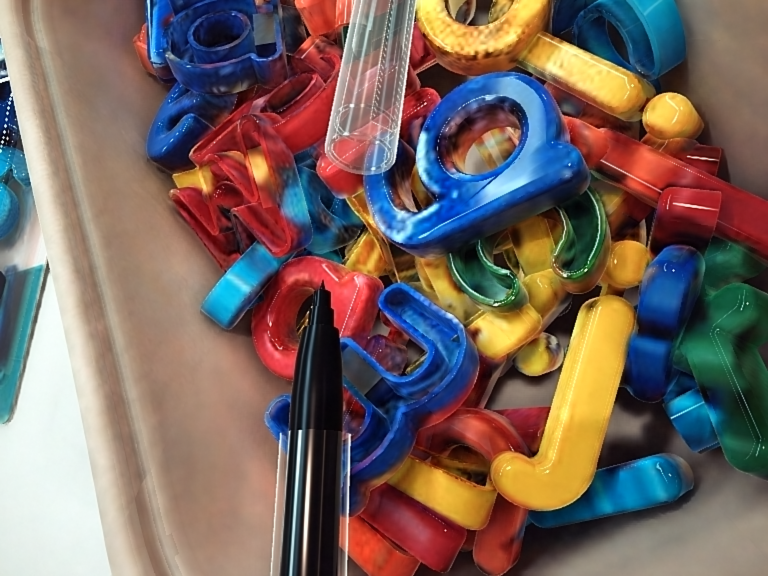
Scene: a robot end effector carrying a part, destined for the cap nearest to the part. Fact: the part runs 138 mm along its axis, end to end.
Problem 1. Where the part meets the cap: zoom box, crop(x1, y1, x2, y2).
crop(50, 40, 520, 510)
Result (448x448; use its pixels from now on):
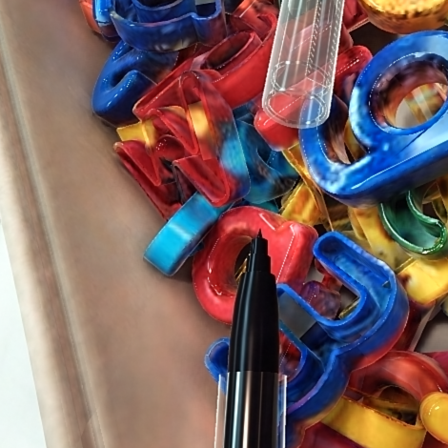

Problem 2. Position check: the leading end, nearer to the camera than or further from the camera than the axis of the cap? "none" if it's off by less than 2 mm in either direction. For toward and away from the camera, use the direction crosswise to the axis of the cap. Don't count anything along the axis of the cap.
none

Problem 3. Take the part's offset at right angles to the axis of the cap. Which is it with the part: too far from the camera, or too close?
Too close to the camera, 1.5 mm.

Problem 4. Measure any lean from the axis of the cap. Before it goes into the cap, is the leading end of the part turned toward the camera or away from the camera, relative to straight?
away

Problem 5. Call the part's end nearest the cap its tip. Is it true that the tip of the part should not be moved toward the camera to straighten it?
No

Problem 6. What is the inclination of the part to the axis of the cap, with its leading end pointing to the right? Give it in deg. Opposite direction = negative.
-6.9

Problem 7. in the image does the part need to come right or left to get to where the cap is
right

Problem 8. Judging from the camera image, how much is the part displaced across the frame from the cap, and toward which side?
2.1 mm toward the left
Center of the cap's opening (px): [295, 110]
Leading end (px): [260, 227]
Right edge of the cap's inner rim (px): [322, 115]
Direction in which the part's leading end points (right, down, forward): [0.00, -0.93, 0.37]
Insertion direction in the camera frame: [0.13, -0.93, 0.36]
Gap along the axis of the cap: 2.02 cm
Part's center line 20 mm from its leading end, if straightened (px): [233, 377]
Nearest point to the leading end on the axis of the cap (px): [274, 233]
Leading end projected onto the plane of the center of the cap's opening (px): [282, 101]
